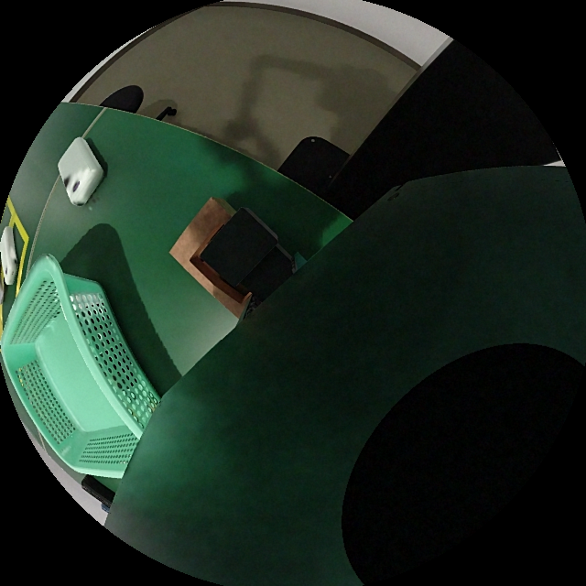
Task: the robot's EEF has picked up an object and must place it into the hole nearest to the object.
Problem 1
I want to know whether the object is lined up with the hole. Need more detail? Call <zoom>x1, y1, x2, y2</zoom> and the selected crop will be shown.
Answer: <zoom>150, 120, 400, 370</zoom>
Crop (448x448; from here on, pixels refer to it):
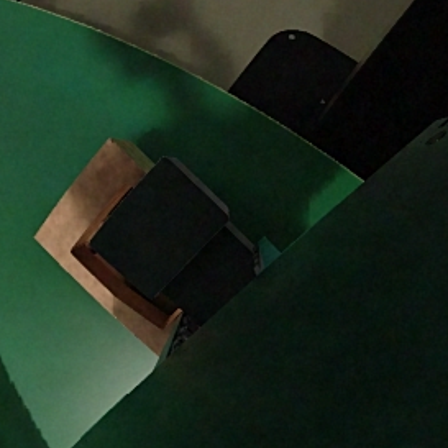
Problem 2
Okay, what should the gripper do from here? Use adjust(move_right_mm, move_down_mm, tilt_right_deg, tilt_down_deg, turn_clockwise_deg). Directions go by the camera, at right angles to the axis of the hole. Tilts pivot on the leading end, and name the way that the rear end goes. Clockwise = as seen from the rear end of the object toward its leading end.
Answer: adjust(-25.9, 11.9, -5, -1, 1)
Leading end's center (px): (188, 238)
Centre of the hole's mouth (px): (140, 262)
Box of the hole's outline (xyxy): [71, 188, 209, 329]
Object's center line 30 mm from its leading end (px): (181, 255)
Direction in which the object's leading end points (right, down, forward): [-0.08, -0.39, 0.92]
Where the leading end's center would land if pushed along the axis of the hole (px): (190, 236)
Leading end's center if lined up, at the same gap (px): (137, 264)
